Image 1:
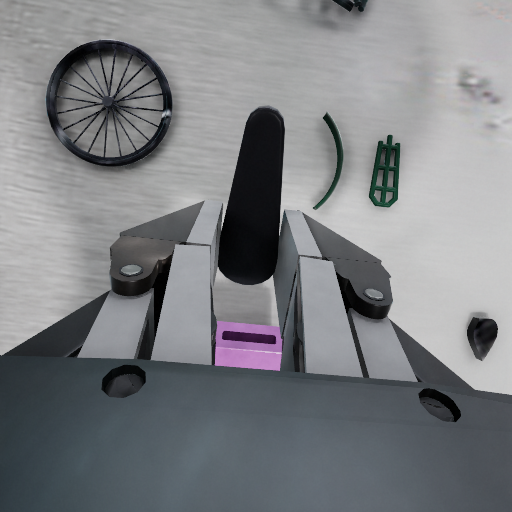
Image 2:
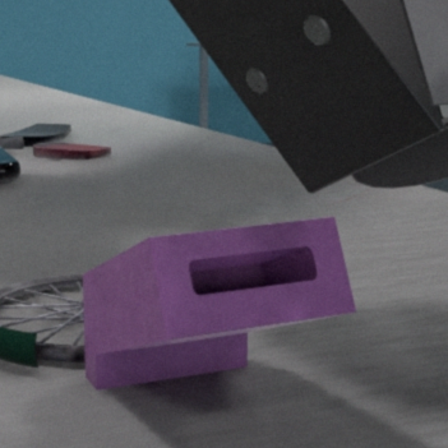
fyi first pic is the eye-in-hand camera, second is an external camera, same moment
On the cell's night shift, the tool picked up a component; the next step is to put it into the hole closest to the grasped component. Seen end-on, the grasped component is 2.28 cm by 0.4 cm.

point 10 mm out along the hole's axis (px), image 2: [282, 260]
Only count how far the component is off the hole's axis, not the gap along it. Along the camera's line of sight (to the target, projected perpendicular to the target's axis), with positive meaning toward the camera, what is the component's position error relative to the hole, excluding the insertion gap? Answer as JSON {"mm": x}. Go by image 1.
{"mm": 7.8}
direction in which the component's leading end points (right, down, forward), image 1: [-0.12, 0.78, 0.61]
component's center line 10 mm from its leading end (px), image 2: [427, 144]
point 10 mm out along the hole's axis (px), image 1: [251, 320]
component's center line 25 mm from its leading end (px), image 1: [250, 229]
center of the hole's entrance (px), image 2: [254, 270]
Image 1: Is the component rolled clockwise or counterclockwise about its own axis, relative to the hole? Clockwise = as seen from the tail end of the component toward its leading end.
clockwise
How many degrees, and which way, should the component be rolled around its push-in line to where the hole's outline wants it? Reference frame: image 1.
4° counterclockwise.
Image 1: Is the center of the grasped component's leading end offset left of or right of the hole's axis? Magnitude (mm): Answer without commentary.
5.2 mm left
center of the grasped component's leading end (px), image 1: [243, 282]
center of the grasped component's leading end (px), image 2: [386, 178]
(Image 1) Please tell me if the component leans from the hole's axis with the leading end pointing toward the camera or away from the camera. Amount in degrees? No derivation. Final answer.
12° away
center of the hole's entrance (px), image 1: [249, 337]
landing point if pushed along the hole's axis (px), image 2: [272, 226]
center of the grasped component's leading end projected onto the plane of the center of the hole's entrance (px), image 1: [236, 347]
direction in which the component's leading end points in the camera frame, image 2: [-0.18, 0.43, 0.88]
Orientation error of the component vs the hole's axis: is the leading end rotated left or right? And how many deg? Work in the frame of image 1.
1° left
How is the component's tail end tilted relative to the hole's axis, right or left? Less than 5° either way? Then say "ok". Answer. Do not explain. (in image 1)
ok
